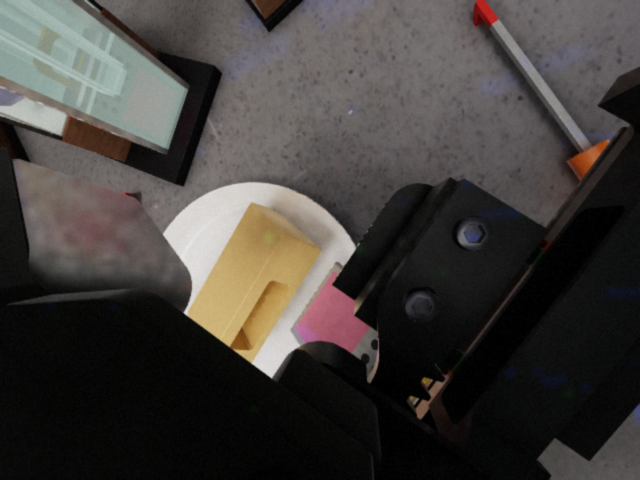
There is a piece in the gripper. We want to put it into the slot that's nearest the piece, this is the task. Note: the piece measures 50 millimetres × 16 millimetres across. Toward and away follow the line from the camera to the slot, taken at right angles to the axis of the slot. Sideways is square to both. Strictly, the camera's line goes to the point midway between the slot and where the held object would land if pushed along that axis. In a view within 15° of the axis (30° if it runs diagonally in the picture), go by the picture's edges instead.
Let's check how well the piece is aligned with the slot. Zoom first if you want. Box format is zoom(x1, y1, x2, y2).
zoom(160, 140, 430, 410)
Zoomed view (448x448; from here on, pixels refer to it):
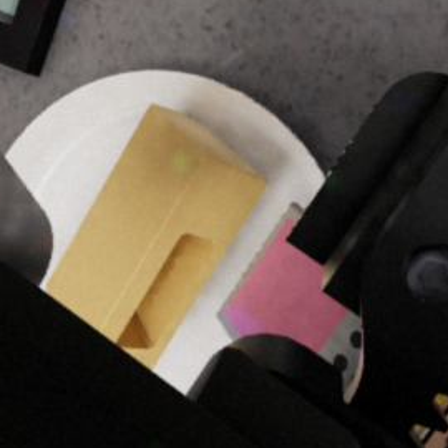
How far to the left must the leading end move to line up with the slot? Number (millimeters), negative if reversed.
35
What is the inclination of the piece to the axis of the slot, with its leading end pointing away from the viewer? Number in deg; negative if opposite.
-1
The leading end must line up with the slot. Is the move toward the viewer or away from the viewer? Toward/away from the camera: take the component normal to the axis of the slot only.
Away
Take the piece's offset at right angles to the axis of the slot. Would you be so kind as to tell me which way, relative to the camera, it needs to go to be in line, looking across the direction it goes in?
Away from the camera
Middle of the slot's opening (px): [166, 293]
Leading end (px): [265, 262]
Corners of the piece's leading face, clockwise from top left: [290, 198], [317, 210], [242, 320], [211, 316]
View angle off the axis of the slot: 47°
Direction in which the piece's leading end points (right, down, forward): [-0.53, -0.45, 0.72]
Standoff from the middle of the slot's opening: 22 mm
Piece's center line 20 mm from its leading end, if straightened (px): [298, 298]
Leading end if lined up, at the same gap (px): [191, 333]
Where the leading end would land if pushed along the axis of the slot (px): [234, 230]
